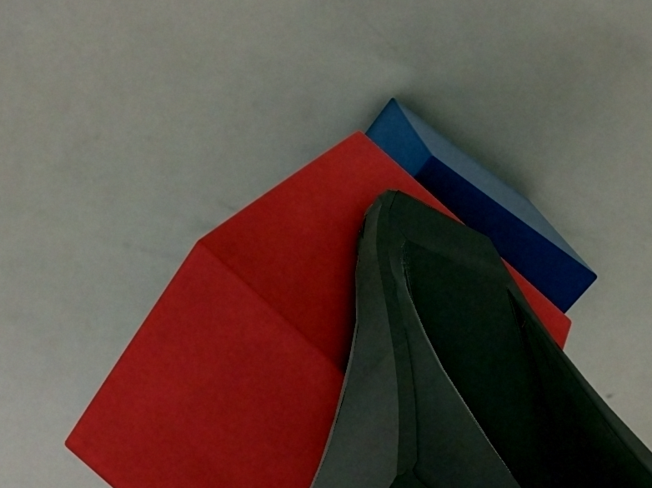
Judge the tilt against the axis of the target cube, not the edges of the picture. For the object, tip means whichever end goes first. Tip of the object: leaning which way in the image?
Right
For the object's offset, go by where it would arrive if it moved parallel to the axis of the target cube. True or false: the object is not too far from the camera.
True
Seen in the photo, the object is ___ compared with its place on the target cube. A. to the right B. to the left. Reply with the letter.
B
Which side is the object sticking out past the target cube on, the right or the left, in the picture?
left
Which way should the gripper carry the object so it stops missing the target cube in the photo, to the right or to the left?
It should carry it to the right.
